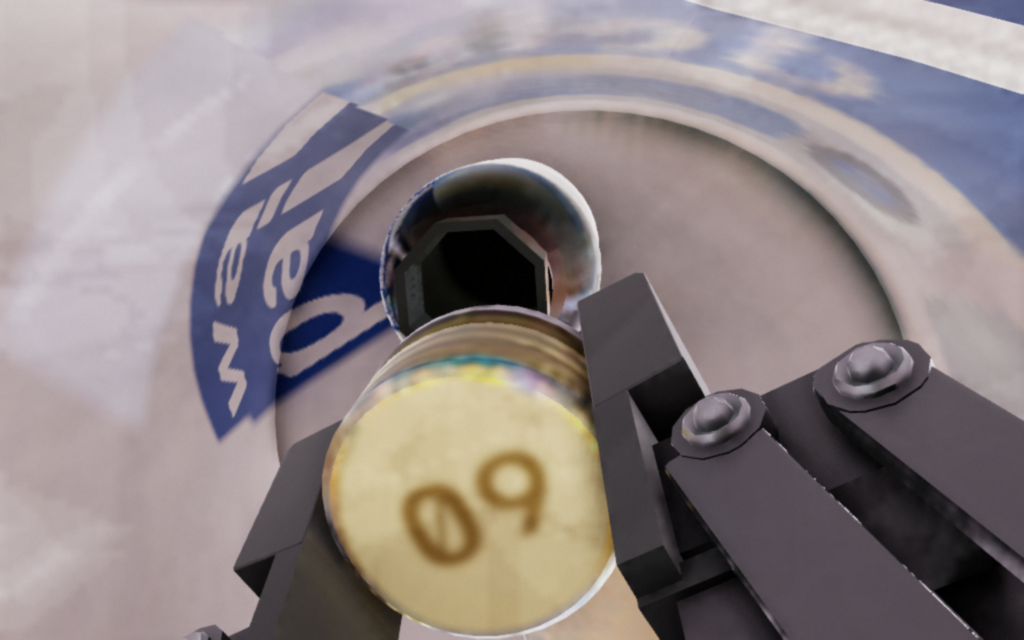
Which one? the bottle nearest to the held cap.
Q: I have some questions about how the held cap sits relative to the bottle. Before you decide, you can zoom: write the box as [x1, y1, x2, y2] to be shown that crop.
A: [170, 50, 760, 640]
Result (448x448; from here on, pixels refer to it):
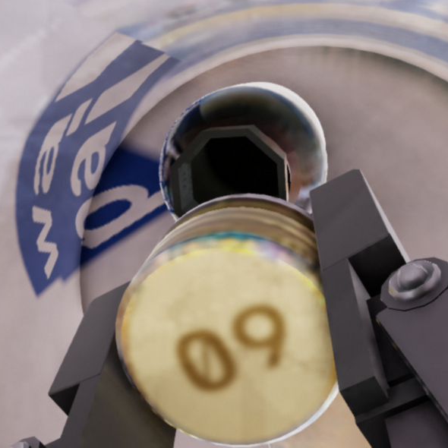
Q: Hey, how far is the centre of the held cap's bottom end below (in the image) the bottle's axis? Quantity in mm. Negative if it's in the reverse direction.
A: +9.4
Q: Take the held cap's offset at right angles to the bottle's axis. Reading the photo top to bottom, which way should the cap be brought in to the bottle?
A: Toward the top
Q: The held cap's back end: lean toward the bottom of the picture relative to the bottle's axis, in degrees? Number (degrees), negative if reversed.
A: +7
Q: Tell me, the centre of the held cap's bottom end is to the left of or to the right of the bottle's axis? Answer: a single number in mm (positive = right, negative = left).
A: +6.3
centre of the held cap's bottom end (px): (248, 286)
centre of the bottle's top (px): (228, 187)
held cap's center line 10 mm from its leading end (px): (239, 319)
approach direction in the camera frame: [0.07, -0.17, 0.98]
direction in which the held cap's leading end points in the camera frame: [0.09, -0.28, 0.95]
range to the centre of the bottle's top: 12.0 cm
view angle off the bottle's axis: 11°
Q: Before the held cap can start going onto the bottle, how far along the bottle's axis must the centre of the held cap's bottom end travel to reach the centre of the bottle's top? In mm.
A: Can't tell exactly when looking along the axis: about 25 to 38 mm. A look from the side would help.
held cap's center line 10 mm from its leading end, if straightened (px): (241, 310)
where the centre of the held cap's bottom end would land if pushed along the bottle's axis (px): (262, 237)
